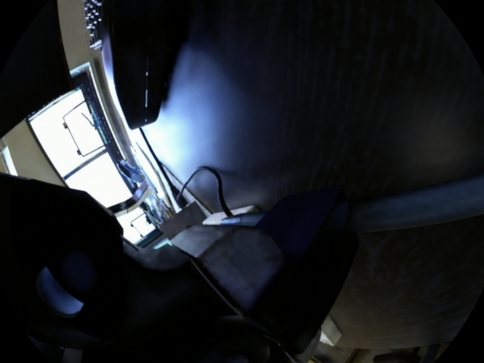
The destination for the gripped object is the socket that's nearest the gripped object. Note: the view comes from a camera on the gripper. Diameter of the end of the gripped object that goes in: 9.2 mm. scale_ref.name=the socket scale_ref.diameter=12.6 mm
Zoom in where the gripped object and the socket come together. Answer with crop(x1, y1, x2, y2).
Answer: crop(170, 170, 280, 280)
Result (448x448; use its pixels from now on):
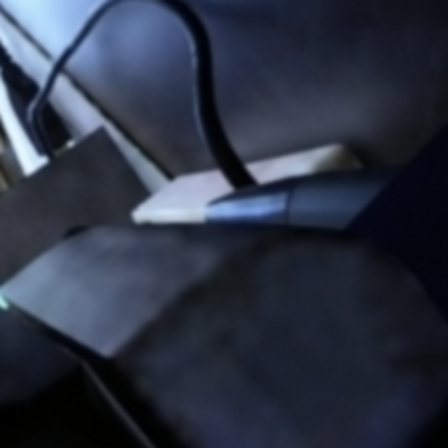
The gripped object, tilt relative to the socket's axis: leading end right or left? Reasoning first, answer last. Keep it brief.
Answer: Leading end at x=217, y=214
20 mm back along its center line: x=311, y=213
If it were straight, that would be at x=273, y=201
The difference has a component of 40.9 px right
At about 8.53 px/mm, that's 40.9 / 8.53 = 4.8 mm
Its rear end leans asin(4.8 / 20) = 14° that way, so its leading end points left
Answer: left
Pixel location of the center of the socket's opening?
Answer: x=82, y=245
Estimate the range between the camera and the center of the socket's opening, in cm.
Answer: 23.9 cm
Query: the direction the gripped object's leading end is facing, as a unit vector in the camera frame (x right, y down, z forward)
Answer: [-0.60, 0.19, 0.78]
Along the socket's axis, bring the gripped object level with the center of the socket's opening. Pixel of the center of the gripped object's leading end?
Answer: x=81, y=243
